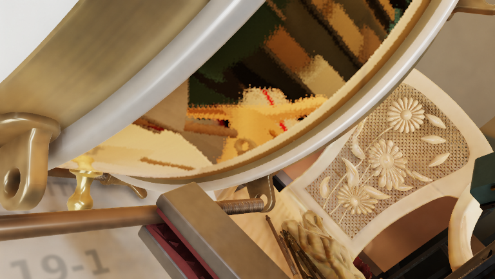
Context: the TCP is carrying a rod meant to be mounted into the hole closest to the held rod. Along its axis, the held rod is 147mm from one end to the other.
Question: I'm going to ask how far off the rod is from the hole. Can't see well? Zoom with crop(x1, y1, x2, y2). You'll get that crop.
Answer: crop(220, 150, 320, 250)
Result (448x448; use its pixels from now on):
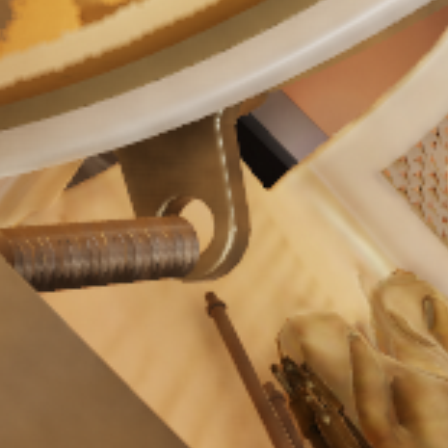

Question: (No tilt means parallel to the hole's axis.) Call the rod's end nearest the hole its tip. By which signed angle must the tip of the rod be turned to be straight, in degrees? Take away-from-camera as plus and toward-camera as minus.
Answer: +13°

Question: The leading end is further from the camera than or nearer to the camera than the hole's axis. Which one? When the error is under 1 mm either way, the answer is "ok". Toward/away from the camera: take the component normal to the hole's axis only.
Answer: nearer

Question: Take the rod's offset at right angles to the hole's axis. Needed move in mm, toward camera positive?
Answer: -6.1 mm

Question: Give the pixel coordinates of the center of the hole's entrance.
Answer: (186, 226)

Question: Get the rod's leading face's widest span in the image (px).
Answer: 62

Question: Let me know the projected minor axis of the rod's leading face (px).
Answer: 45

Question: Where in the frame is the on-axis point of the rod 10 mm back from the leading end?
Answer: (113, 251)

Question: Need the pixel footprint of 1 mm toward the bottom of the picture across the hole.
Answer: 9.0

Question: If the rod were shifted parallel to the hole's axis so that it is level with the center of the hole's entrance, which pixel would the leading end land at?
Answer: (233, 249)
